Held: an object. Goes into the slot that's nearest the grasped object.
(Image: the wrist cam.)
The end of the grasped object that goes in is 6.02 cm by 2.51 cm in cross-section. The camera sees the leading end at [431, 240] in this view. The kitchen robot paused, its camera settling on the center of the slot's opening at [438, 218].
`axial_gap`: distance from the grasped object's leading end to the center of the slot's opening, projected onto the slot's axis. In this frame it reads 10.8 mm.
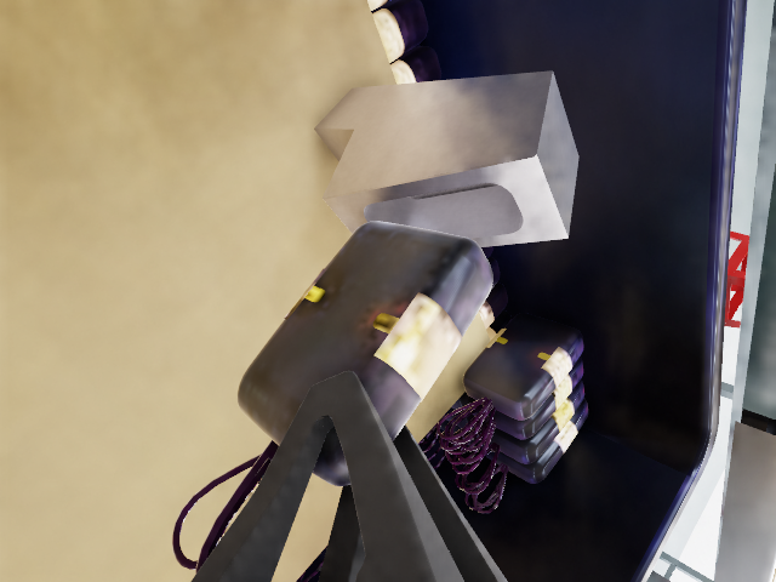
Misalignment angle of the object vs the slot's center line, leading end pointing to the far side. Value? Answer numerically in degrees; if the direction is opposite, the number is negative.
-10
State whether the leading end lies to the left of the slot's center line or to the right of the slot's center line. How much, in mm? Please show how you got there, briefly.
Leading end at [431, 240], slot at [438, 218]
Gap along the axis ≈ 10.8 mm
Pushed straight in, it lands at [437, 217]
Its miss has a component of 0.9 px left
Scale that way ≈ 2.65 px/mm
Offset = 0.9 / 2.65 = 0.3 mm
Answer: 0.3 mm left
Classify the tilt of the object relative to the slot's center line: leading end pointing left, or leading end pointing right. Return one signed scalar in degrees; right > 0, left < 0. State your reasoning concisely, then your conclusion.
Leading end at [431, 240]
50 mm back along its center line: [351, 350]
If it were straight, that would be at [393, 362]
The difference has a component of 44.4 px left
At about 3.06 px/mm, that's 44.4 / 3.06 = 14.5 mm
Its rear end leans asin(14.5 / 50) = 17° that way, so its leading end points right
Answer: 17
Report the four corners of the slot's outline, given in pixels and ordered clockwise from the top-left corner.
[355, 206], [505, 179], [529, 231], [388, 248]
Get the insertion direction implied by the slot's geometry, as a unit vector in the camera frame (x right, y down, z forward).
[0.28, -0.83, 0.48]
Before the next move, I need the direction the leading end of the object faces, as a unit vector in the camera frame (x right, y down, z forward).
[0.56, -0.77, 0.30]
